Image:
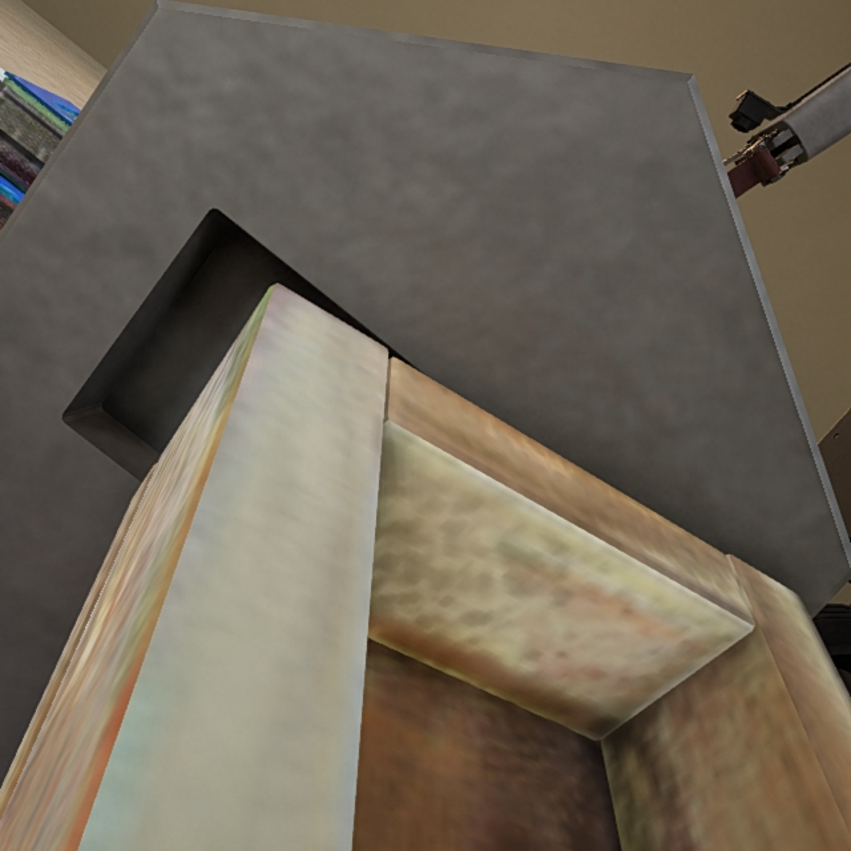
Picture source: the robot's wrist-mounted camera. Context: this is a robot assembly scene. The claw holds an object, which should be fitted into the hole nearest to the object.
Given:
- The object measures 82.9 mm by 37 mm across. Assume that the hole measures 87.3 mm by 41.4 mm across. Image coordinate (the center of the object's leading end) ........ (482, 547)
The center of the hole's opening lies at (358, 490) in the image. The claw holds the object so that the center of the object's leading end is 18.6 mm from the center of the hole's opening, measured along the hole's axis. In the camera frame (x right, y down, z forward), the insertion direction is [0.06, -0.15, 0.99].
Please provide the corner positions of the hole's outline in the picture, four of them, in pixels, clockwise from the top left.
(212, 204), (662, 564), (492, 753), (59, 418)
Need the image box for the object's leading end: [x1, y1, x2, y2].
[131, 276, 801, 725]
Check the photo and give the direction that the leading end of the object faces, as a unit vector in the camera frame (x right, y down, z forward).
[0.00, -0.58, 0.82]
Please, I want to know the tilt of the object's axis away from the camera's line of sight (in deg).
44 deg
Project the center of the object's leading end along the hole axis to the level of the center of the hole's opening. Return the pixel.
(480, 511)
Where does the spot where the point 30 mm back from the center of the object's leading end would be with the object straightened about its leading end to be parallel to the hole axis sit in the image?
(486, 642)
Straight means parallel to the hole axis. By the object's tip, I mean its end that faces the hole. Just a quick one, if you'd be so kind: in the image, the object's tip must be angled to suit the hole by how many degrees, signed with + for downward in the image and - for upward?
+26°
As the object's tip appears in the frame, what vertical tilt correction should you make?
Tip tilted down
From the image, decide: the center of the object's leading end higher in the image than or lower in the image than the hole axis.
lower
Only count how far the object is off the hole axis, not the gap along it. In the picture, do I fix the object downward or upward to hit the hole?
Fix it upward in the picture.
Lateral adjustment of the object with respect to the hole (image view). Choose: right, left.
Left
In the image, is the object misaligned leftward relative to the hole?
No
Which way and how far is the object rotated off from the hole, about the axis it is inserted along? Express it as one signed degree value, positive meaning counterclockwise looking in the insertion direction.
+3°
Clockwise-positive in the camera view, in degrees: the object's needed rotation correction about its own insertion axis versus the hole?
3°
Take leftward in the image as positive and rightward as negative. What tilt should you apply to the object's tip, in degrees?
-3°
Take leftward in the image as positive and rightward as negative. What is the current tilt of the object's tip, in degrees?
3°
